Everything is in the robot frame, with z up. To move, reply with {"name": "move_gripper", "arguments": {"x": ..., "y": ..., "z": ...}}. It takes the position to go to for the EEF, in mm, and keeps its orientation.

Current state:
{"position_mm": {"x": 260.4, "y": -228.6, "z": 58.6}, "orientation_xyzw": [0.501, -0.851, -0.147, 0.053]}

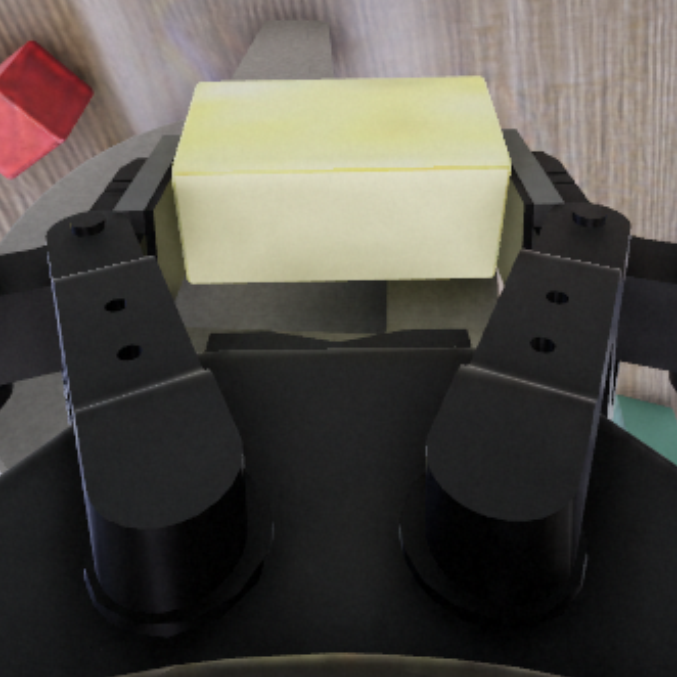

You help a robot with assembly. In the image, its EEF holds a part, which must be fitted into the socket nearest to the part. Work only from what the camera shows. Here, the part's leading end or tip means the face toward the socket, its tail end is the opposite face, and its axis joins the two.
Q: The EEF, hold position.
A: {"name": "move_gripper", "arguments": {"x": 260.4, "y": -228.6, "z": 58.6}}
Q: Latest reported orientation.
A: [0.501, -0.851, -0.147, 0.053]
